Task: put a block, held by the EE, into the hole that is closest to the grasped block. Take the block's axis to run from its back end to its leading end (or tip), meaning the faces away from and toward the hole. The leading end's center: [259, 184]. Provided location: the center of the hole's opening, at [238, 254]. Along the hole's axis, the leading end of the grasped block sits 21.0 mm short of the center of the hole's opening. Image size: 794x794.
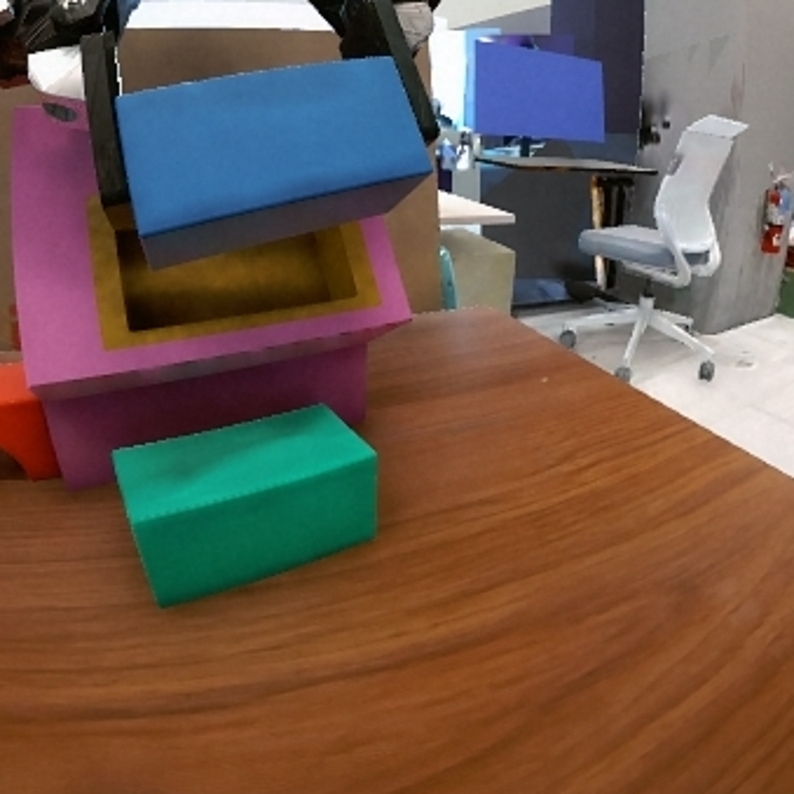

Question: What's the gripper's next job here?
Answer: Tilt the block's back end 8.2° to the right and 8.2° toward the top of the picture, pivoting on its leading end. Turn it 5.1° clockwise, as seen from its back end. Shift the block 9.8 mm toward the bottom of the picture. Then guide it straight in.
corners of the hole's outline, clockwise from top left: [112, 206], [330, 191], [358, 297], [129, 332]
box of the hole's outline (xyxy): [112, 191, 358, 332]
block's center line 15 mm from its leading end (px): [268, 159]
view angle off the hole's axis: 25.0°
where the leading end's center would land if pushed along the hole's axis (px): [238, 219]
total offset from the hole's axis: 9.9 mm
